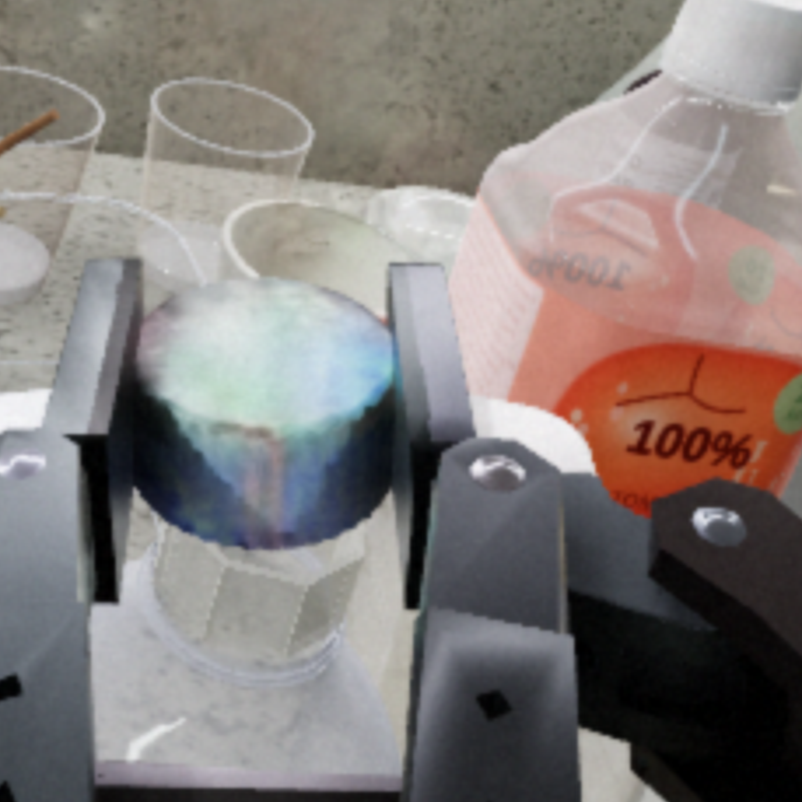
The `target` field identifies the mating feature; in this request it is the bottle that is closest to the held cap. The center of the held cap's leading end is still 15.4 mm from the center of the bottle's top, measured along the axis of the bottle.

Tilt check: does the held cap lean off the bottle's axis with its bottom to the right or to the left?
right
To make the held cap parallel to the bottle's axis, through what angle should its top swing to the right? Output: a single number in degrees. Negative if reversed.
13
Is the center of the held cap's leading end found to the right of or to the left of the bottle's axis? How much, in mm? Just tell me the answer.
left, 2.8 mm
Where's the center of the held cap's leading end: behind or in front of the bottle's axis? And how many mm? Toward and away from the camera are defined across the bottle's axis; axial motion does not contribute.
in front, 10.8 mm
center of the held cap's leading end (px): (261, 455)
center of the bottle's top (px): (269, 504)
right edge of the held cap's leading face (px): (397, 476)
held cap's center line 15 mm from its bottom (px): (263, 352)
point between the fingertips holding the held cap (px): (264, 324)
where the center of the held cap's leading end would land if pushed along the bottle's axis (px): (233, 551)
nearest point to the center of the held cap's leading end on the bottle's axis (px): (297, 412)
